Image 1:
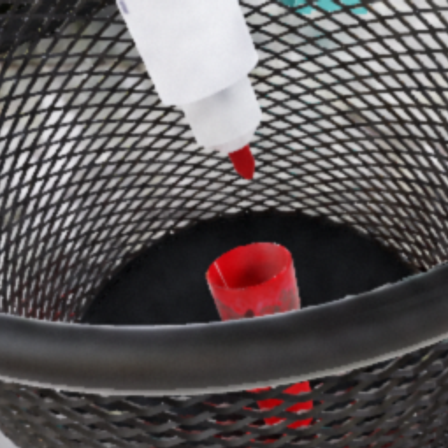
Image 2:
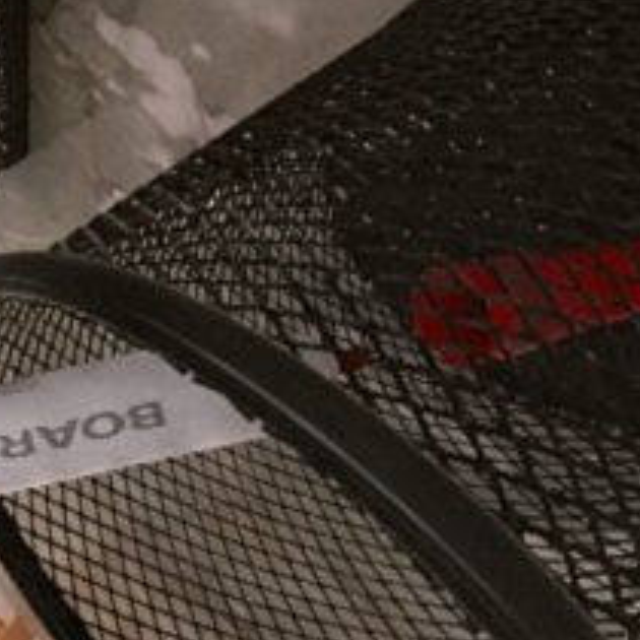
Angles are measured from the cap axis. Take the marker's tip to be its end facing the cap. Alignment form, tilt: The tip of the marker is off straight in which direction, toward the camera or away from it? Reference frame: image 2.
The tip is off straight by 8.0° toward the camera.
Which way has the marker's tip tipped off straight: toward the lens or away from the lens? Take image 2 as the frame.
Toward the lens, by 8.0°.
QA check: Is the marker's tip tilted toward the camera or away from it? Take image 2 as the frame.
The tip is tilted 8.0° toward the camera.
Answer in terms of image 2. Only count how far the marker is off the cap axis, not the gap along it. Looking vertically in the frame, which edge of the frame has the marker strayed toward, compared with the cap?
The bottom edge
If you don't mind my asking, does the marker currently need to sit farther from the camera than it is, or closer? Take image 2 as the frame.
farther
